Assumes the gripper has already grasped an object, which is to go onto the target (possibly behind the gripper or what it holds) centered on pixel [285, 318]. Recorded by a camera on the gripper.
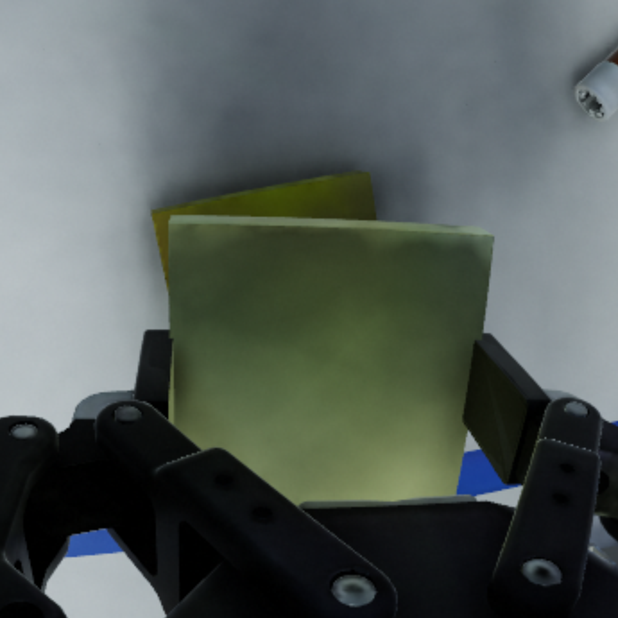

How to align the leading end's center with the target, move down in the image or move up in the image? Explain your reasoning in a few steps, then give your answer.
Leading end at (323, 368), target at (285, 318)
Gap along the axis ≈ 67.0 mm
Pushed straight on, it lands at (272, 306)
Its miss has a component of 11.8 px up in the image
Scale that way ≈ 2.79 px/mm
Offset = 11.8 / 2.79 = 4.2 mm
So: Down
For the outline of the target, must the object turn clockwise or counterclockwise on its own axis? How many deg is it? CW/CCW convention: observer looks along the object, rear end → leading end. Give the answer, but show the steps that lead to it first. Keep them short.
Across its leading end, its midline runs from (170, 366) to (464, 369)
Matched to the target, that would run from (173, 395) to (466, 340)
So it's rolled about 12° clockwise
So: 12 degrees counterclockwise
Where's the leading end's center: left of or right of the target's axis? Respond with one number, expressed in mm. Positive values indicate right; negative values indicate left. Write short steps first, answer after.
Leading end at (323, 368), target at (285, 318)
Gap along the axis ≈ 67.0 mm
Pushed straight on, it lands at (272, 306)
Its miss has a component of 13.5 px left
Scale that way ≈ 2.81 px/mm
Offset = 13.5 / 2.81 = 4.8 mm
So: -4.8
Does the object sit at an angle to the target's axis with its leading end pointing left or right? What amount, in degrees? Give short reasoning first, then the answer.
Leading end at (323, 368)
10 mm back along its center line: (330, 383)
If it were straight, that would be at (334, 381)
The difference has a component of 3.7 px left
At about 3.99 px/mm, that's 3.7 / 3.99 = 0.9 mm
Its rear end leans asin(0.9 / 10) = 5° that way, so its leading end points right
So: 5 degrees right
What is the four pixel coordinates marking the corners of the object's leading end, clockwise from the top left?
(170, 215), (483, 227), (442, 492), (171, 495)
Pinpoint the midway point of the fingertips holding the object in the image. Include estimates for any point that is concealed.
(319, 352)
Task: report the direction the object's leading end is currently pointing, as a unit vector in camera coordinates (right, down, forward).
[-0.01, -0.34, 0.94]
